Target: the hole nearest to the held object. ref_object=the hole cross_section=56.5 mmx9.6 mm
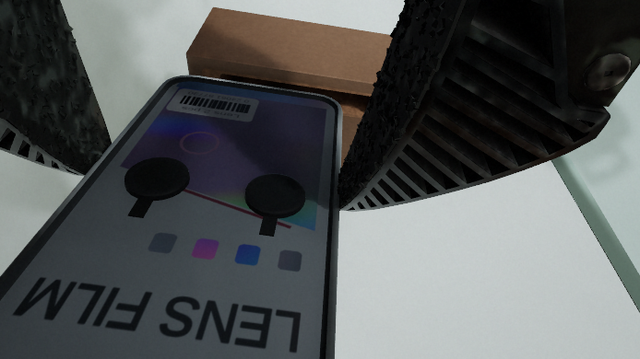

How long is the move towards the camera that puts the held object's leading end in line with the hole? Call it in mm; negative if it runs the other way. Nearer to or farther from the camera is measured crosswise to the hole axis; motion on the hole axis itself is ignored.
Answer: -6.8
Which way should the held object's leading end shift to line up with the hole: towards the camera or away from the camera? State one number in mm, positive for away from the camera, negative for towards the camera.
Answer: 6.8
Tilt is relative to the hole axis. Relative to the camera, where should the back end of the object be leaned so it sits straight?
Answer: Away from the camera
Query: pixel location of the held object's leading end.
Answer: (258, 94)
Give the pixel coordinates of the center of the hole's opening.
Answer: (296, 95)
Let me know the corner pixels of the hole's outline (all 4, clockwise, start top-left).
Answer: (218, 73), (376, 97), (370, 117), (220, 94)
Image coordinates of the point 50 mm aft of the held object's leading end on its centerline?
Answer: (215, 200)
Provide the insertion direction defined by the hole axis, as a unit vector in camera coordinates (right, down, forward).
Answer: [0.10, -0.73, 0.67]
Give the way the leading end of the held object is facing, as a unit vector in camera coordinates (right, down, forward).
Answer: [0.07, -0.60, 0.79]
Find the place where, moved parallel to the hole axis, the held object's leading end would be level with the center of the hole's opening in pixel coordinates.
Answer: (265, 70)
